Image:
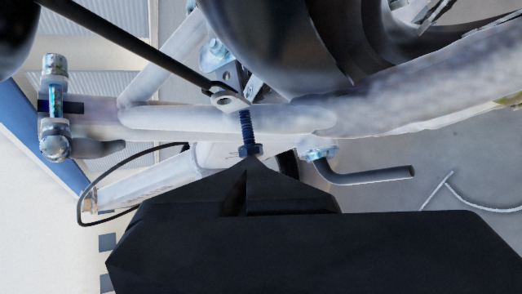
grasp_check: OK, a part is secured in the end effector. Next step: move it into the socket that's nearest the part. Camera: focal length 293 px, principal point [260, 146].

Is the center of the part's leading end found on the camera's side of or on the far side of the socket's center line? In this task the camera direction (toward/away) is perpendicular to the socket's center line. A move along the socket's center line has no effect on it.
far side
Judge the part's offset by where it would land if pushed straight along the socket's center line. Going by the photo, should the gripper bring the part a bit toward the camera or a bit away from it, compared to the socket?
A bit toward the camera, 2 mm.
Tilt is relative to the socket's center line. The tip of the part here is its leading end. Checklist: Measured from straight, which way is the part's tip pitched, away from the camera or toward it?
The tip is pitched 4° toward the camera.
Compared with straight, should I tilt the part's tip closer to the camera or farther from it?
Farther from the camera.
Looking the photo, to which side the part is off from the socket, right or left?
Right
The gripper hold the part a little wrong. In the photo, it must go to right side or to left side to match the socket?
Left side
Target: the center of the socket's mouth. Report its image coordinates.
[224, 101]
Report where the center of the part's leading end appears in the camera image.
[244, 111]
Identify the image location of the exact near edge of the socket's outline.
[223, 98]
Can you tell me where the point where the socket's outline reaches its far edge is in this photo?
[225, 104]
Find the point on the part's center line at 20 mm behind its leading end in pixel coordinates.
[251, 152]
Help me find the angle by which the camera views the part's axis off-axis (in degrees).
71°
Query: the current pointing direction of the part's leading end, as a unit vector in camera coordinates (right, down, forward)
[-0.17, -0.96, 0.20]
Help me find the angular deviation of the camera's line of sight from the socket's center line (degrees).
64°
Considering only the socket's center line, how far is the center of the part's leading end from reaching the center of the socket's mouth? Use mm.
6 mm
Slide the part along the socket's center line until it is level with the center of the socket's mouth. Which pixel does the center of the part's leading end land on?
[242, 100]
